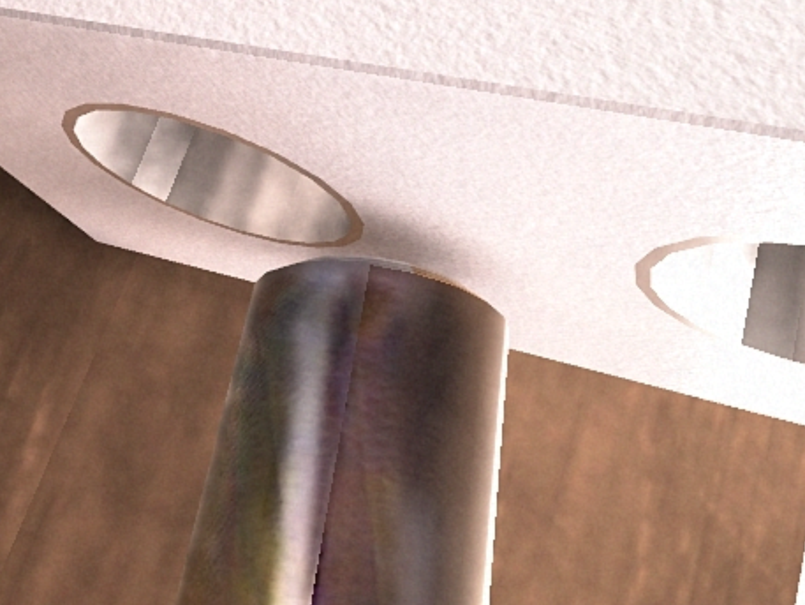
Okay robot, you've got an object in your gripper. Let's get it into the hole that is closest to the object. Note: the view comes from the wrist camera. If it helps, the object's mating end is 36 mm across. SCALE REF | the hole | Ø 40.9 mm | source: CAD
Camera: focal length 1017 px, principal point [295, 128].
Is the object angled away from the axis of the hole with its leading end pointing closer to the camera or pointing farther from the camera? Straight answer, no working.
farther
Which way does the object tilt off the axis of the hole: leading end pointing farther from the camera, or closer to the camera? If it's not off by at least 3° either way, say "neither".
farther
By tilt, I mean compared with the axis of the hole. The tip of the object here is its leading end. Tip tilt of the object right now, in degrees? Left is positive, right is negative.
+7.2°
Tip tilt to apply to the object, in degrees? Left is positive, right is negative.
-7.2°
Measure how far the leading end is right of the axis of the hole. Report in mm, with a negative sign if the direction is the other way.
28
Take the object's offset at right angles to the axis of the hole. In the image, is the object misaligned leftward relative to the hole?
No
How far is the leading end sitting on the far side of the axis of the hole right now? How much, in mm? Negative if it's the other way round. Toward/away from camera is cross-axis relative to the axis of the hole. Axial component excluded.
1
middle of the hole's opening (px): [211, 182]
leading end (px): [382, 292]
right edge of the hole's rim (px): [350, 231]
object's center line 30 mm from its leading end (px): [346, 519]
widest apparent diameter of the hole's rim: 294 px
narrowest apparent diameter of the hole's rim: 84 px
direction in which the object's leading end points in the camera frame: [0.19, -0.87, 0.46]
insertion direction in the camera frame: [0.32, -0.88, 0.36]
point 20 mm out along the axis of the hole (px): [158, 316]
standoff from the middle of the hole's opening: 6 mm
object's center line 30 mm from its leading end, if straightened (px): [313, 512]
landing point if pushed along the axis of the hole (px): [396, 249]
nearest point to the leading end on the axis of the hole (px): [195, 223]
